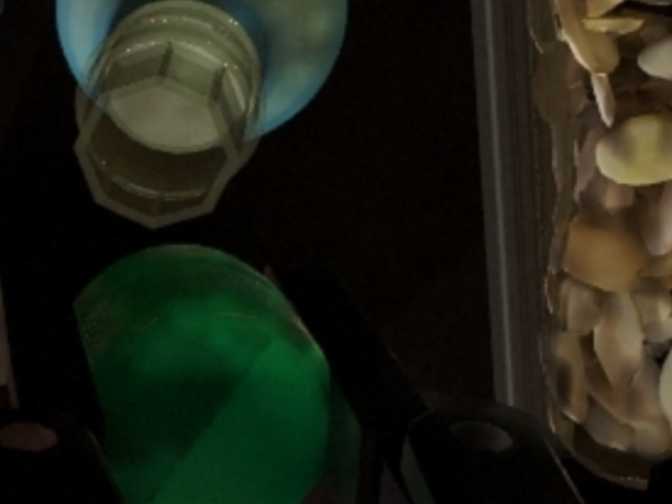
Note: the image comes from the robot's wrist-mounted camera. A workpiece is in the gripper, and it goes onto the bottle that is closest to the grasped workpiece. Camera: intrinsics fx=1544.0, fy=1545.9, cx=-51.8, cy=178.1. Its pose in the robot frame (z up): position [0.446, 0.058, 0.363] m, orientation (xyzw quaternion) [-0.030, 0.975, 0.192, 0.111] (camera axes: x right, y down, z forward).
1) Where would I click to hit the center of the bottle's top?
(155, 153)

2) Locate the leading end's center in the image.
(174, 357)

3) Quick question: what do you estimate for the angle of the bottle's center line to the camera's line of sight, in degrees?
21.6

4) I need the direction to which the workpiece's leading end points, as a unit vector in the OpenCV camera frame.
[-0.04, -0.24, 0.97]

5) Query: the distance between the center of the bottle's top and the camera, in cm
19.7 cm

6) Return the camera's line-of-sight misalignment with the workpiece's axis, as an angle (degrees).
22.9

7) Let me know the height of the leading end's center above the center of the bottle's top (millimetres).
38.3

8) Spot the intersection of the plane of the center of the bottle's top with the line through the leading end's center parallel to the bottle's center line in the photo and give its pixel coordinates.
(203, 215)

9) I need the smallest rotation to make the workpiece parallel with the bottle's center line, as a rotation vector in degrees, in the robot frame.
[-9, 15, 0]

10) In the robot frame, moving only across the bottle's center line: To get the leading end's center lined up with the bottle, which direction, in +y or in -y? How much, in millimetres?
7.9 mm -y

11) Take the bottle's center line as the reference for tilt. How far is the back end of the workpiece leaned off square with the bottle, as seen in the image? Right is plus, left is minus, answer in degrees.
13.4°

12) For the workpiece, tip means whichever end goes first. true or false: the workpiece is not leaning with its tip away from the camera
false

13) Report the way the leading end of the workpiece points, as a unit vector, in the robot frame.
[0.26, 0.15, -0.95]

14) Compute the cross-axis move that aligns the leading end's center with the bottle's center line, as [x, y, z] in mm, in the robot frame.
[6.6, -7.9, 0.0]

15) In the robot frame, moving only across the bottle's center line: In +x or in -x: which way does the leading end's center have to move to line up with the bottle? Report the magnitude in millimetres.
6.6 mm +x

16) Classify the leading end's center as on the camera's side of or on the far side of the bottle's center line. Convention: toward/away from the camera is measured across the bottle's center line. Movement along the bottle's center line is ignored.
Far side

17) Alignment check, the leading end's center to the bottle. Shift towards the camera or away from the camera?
Towards

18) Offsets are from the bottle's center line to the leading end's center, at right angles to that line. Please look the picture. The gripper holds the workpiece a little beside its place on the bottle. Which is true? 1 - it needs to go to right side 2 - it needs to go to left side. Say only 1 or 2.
2
